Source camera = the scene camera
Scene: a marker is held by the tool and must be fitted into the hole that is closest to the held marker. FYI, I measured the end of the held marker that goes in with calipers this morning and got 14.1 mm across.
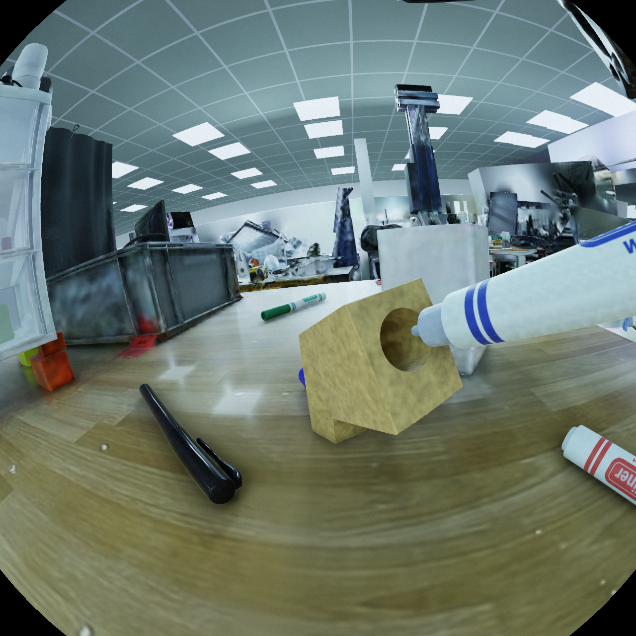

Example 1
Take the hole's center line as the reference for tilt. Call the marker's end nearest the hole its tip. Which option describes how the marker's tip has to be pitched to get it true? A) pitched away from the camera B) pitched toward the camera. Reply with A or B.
A
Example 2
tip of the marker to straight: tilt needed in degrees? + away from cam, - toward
+3°
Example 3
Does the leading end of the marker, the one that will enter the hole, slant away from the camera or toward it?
toward
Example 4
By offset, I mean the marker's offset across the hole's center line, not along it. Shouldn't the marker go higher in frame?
No
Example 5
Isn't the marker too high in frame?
Yes
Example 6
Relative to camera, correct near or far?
Near
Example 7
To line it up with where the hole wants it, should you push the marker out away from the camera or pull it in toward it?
Pull in
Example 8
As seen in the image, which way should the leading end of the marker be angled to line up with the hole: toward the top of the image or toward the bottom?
bottom
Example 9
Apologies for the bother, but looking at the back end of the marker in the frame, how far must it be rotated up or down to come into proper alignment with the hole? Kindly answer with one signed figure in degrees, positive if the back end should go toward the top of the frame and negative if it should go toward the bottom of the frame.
+2°
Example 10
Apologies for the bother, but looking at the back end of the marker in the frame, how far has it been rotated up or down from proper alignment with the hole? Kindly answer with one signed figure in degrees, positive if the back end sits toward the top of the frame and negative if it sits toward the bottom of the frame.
-2°
